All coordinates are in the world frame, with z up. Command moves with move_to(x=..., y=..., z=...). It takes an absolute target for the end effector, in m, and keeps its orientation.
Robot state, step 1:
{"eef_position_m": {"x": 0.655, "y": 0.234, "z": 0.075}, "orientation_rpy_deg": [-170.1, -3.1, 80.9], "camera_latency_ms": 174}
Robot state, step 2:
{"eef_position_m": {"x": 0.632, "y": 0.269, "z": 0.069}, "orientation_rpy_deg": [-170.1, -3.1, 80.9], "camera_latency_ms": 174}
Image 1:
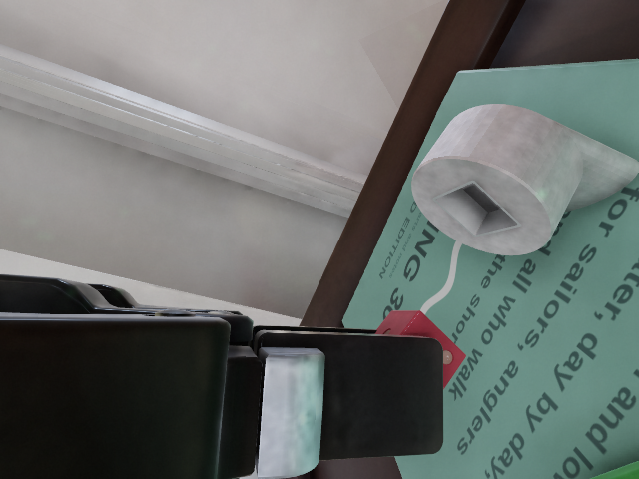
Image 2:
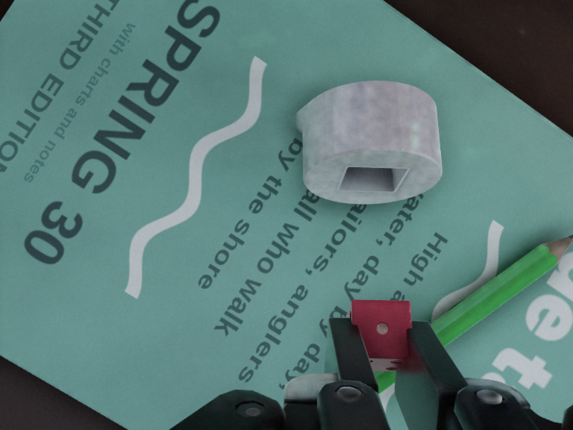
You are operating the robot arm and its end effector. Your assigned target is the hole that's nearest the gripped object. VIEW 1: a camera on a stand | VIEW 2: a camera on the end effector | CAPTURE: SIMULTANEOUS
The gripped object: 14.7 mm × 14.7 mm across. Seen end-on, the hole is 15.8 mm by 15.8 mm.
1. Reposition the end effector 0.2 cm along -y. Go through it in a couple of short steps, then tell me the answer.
Now at {"x": 0.632, "y": 0.269, "z": 0.069}
Move by {"x": 0.000, "y": -0.002, "z": 0.000}
x: 0.632 + 0.000 = 0.632
y: 0.269 - 0.002 = 0.267
z: 0.069 + 0.000 = 0.069
Final answer: move_to(x=0.632, y=0.267, z=0.069)
